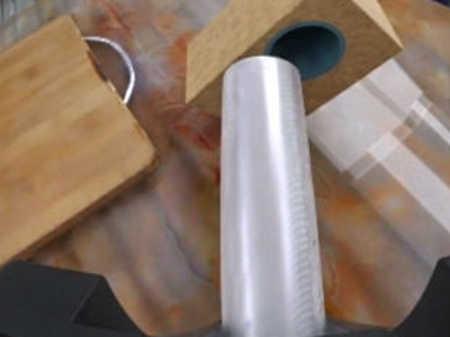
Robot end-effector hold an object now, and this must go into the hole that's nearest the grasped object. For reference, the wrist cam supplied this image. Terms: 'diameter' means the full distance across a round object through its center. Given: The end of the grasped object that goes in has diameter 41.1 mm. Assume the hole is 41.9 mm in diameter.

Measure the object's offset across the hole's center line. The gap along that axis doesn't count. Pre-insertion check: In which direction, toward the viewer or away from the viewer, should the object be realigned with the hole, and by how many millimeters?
Away from the viewer, 5.2 mm
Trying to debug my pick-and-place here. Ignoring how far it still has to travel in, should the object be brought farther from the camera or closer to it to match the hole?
Farther
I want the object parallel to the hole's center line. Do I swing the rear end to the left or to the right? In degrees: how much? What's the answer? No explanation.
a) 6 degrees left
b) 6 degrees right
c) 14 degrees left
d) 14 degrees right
b
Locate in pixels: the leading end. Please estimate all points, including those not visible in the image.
(261, 79)
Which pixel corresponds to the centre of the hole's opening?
(305, 53)
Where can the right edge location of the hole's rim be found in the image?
(340, 45)
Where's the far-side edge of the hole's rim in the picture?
(308, 76)
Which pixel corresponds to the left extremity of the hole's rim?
(269, 61)
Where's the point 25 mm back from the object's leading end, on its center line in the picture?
(263, 120)
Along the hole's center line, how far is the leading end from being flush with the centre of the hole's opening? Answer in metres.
0.0163 m
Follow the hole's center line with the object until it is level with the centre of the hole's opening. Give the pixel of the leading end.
(258, 57)
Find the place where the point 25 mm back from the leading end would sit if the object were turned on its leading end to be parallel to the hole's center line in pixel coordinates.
(267, 117)
